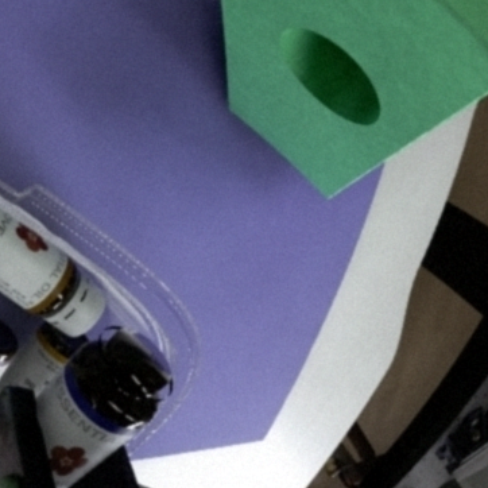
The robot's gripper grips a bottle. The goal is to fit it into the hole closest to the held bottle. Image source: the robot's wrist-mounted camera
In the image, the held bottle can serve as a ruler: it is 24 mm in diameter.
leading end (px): (144, 355)
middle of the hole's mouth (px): (329, 77)
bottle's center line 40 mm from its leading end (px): (52, 445)
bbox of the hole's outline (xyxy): [280, 28, 380, 125]
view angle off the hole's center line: 61°
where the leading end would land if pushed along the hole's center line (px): (369, 130)
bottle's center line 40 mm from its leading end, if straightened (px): (39, 457)
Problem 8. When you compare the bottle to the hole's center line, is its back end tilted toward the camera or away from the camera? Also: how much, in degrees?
away, 11°
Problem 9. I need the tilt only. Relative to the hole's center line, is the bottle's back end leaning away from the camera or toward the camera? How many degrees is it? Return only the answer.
away, 11°
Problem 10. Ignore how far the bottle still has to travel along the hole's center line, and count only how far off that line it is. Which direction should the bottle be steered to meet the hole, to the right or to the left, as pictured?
It should be steered to the left.
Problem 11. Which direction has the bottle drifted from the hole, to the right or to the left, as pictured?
It has drifted to the right.
